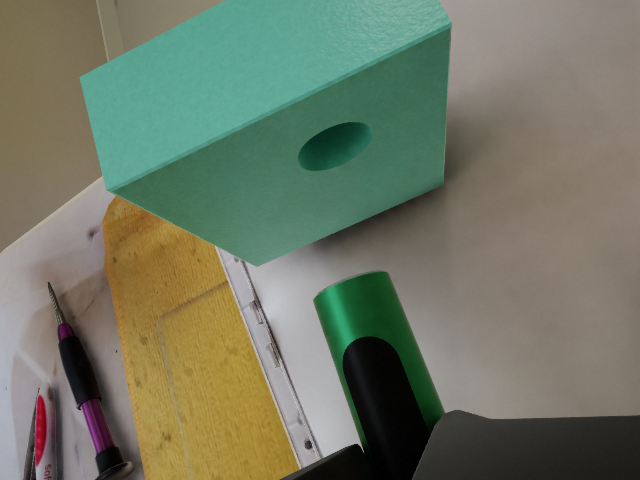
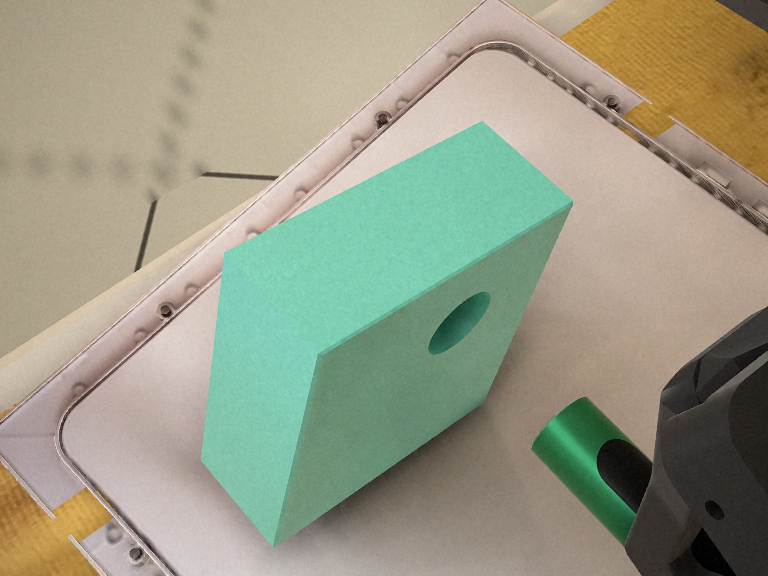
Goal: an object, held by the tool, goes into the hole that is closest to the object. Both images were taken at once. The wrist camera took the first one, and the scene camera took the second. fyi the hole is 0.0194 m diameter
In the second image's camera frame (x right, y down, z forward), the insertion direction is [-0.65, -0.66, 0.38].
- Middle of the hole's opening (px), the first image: (335, 147)
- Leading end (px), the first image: (349, 284)
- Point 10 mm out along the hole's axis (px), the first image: (350, 182)
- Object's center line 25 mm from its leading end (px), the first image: (397, 412)
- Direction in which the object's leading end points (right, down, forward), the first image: [-0.32, -0.89, 0.32]
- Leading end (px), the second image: (557, 422)
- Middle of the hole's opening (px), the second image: (459, 323)
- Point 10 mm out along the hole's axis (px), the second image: (489, 353)
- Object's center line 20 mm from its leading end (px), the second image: (627, 493)
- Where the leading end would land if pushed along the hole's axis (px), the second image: (445, 311)
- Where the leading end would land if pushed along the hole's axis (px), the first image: (292, 142)

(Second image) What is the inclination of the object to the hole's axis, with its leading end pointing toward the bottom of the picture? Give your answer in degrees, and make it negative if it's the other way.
-0.8

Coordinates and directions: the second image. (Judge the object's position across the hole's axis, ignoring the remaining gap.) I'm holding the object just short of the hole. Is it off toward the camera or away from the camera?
It's off toward the camera.
